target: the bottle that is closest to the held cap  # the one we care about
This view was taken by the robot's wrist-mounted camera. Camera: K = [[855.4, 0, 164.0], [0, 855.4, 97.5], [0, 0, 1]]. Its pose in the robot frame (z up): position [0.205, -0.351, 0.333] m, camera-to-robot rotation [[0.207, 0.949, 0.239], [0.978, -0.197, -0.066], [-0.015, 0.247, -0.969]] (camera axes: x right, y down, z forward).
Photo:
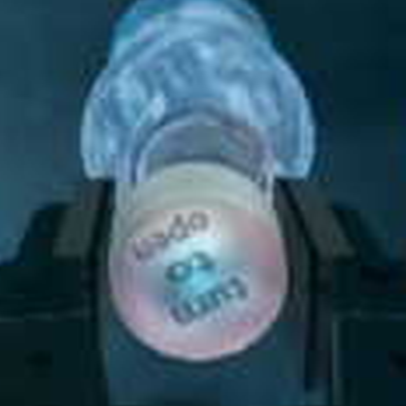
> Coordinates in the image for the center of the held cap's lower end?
(195, 241)
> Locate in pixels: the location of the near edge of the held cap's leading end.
(189, 160)
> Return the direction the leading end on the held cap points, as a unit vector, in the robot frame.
[0.01, -0.02, -1.00]
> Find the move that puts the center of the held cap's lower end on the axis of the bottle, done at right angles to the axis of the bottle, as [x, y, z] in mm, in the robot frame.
[2.2, 1.6, 0.0]
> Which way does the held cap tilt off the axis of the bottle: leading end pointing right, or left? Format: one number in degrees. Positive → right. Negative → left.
-1
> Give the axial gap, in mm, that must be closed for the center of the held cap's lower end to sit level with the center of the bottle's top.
25.2 mm
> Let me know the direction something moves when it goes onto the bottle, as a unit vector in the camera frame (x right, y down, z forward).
[0.02, -0.25, 0.97]
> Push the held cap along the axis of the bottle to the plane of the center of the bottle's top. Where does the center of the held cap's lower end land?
(192, 192)
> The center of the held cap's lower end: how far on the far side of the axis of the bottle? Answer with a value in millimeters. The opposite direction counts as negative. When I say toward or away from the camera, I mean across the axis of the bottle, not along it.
-2.0
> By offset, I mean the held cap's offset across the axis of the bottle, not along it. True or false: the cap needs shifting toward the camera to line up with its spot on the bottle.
False
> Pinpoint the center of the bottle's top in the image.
(202, 200)
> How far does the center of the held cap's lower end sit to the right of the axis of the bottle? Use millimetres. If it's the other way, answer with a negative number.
-1.9
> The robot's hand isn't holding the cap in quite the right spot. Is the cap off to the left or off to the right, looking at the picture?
It's off to the left.
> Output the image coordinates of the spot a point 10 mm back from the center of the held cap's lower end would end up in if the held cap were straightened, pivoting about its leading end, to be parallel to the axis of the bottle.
(196, 265)
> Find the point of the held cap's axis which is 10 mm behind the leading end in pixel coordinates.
(197, 265)
